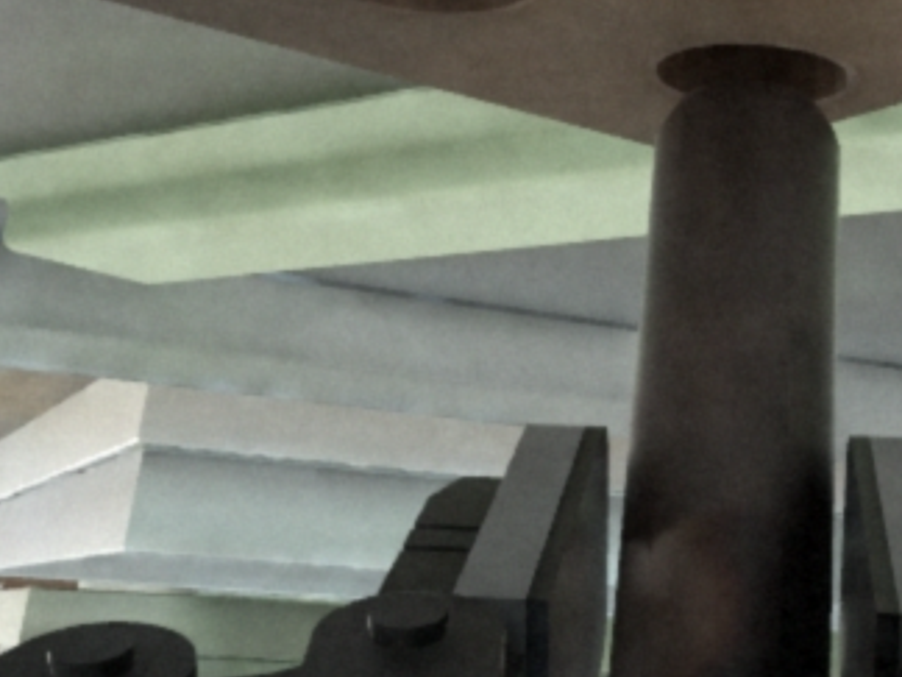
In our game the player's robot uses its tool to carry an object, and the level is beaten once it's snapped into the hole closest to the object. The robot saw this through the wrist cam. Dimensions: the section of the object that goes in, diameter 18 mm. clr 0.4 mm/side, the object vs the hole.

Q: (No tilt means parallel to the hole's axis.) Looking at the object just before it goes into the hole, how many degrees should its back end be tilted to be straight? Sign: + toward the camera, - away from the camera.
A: -15.0°

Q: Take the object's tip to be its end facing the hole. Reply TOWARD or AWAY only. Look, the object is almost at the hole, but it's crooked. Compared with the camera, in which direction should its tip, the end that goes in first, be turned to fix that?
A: TOWARD
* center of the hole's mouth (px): [752, 76]
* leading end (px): [748, 121]
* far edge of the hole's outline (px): [750, 105]
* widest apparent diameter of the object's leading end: 167 px
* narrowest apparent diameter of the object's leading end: 88 px
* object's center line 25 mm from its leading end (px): [736, 355]
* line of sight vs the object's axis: 58.2 degrees
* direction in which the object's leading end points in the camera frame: [0.05, -0.89, 0.46]
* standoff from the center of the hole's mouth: 5 mm
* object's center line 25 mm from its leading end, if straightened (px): [735, 375]
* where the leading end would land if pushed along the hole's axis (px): [751, 76]
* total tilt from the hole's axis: 15.0 degrees
